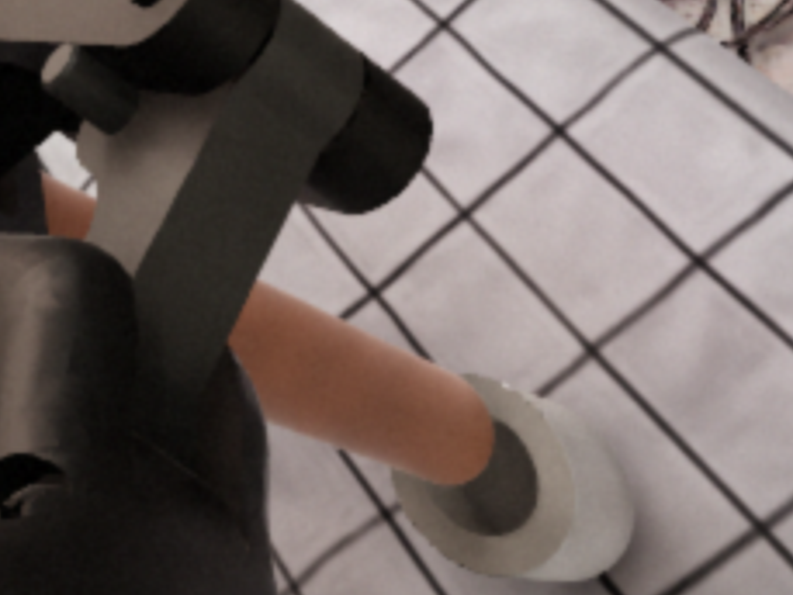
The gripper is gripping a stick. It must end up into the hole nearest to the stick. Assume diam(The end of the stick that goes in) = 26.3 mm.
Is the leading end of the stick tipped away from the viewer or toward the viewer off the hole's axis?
Toward

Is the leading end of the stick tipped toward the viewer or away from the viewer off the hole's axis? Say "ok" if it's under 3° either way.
Toward

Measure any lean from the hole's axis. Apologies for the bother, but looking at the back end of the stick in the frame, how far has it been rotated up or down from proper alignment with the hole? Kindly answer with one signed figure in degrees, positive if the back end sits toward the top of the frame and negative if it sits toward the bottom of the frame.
+4°

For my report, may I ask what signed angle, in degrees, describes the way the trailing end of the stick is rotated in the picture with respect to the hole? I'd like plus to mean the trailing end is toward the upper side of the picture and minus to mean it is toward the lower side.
+4°

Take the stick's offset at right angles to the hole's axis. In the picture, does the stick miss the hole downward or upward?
It misses upward in the picture.

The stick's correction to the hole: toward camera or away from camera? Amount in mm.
Toward camera, 7.2 mm.

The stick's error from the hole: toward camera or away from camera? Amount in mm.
Away from camera, 7.2 mm.
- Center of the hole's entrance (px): (476, 470)
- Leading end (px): (442, 427)
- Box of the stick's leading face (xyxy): [392, 371, 496, 485]
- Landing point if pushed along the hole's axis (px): (446, 428)
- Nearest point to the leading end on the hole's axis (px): (472, 469)
